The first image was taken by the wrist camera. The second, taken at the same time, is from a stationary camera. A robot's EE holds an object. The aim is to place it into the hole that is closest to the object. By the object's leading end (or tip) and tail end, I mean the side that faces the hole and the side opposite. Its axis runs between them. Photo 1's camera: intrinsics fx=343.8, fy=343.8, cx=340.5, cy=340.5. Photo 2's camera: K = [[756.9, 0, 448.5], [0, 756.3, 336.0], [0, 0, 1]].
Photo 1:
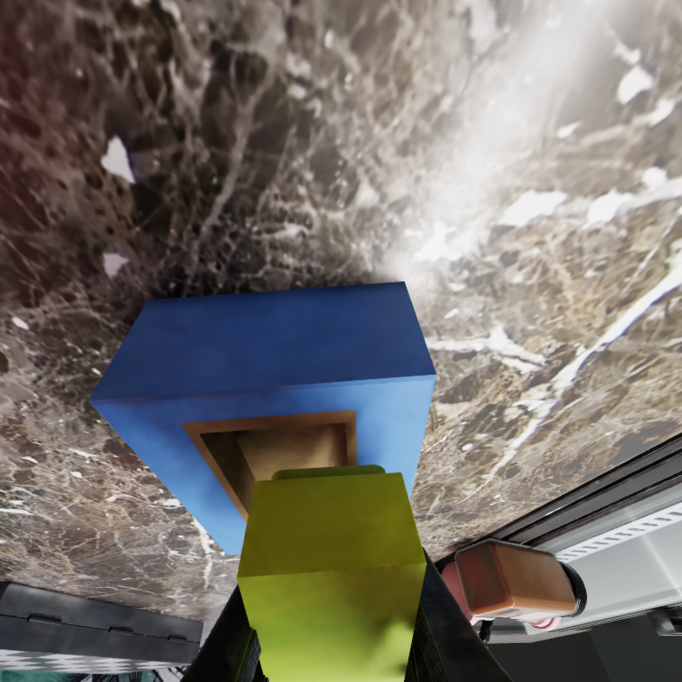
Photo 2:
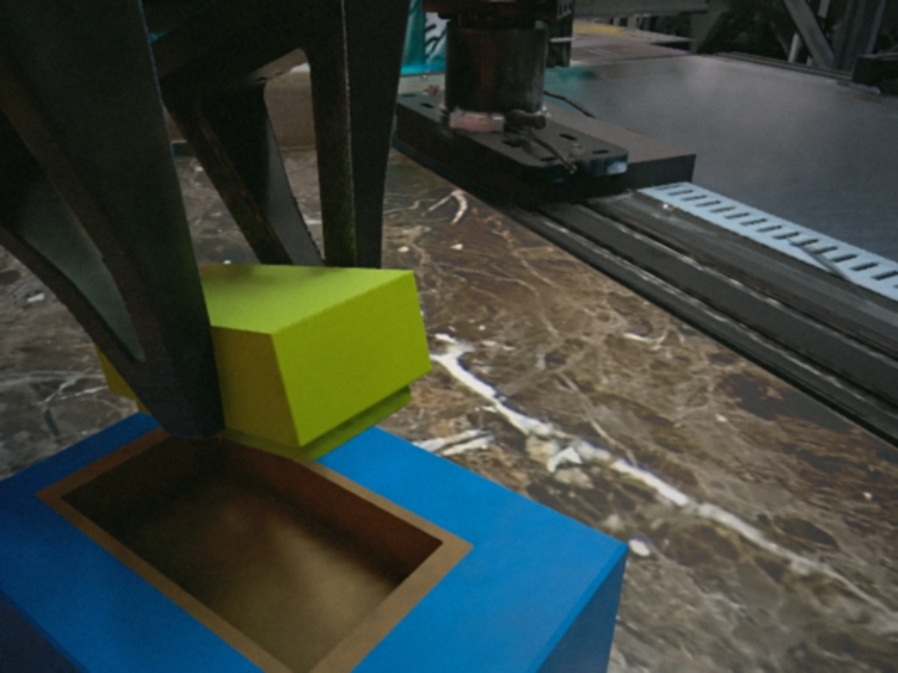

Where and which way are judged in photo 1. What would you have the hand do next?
Tilt the object's tail end 15° further from the camera, pivoting on its leading end. Twist it 3° anticlockwise, as seen from its tail end. Shift the object 11.4 mm to the left and 6.3 mm further from the camera. Then slide it straight in.
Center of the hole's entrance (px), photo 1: (292, 488)
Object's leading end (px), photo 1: (331, 542)
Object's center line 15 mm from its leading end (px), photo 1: (334, 607)
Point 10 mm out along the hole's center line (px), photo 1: (290, 521)
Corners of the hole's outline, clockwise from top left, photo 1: (198, 433), (345, 422), (352, 523), (258, 530)
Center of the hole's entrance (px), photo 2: (246, 519)
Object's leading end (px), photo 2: (267, 405)
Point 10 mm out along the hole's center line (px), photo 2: (239, 478)
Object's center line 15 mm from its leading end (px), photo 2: (247, 333)
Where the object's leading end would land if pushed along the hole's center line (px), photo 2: (275, 477)
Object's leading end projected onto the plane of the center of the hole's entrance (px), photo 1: (329, 477)

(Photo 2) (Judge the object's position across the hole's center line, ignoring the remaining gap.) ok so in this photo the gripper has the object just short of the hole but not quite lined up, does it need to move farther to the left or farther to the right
farther to the left

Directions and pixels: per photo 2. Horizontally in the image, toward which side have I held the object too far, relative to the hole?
The right.

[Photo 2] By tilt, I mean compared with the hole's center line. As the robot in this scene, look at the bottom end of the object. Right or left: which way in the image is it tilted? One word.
right

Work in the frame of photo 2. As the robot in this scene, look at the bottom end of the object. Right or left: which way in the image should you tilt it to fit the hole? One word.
left
